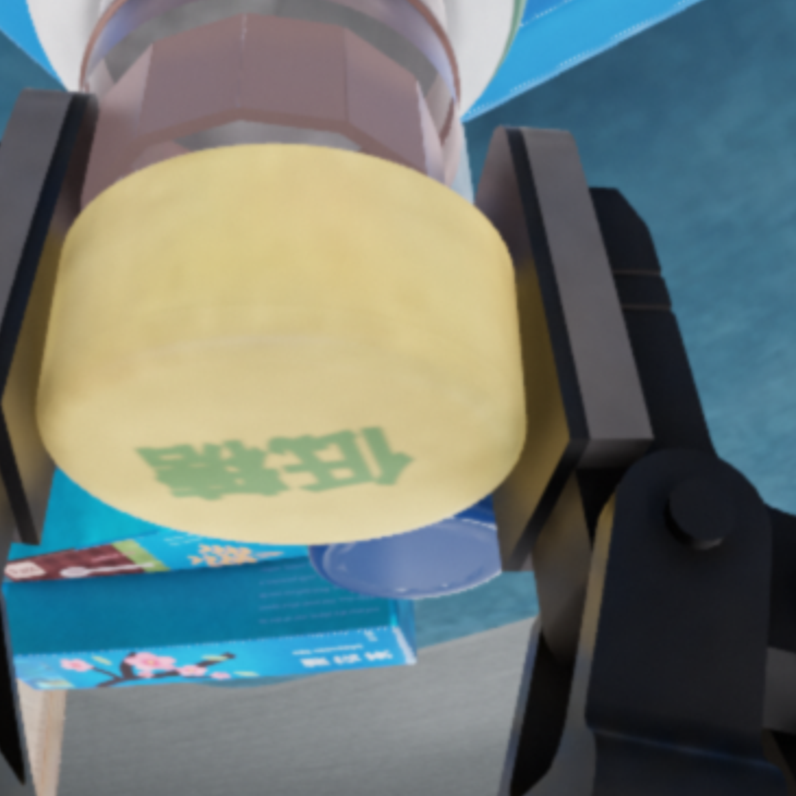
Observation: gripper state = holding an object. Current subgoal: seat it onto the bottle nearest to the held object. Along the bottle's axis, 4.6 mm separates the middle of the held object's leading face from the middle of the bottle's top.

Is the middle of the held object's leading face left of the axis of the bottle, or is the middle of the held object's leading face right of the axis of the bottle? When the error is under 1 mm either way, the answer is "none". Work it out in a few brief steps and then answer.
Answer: Leading end at (286, 293), bottle at (263, 251)
Gap along the axis ≈ 4.6 mm
Pushed straight on, it lands at (286, 254)
Its miss has a component of 23.6 px right
Scale that way ≈ 10.88 px/mm
Offset = 23.6 / 10.88 = 2.2 mm
So: Right

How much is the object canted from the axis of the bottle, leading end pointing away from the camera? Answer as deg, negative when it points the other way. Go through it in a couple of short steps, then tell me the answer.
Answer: Leading end at (286, 293)
10 mm back along its center line: (282, 391)
If it were straight, that would be at (285, 385)
The difference has a component of 7.4 px farther from the camera
At about 6.83 px/mm, that's 7.4 / 6.83 = 1.1 mm
Its rear end leans asin(1.1 / 10) = 6° that way, so its leading end points closer to the camera
So: -6

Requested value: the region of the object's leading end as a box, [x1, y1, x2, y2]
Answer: [61, 140, 513, 400]

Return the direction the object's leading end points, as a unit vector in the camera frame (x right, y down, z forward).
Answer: [-0.01, -0.80, 0.59]

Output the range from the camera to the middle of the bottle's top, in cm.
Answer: 9.9 cm
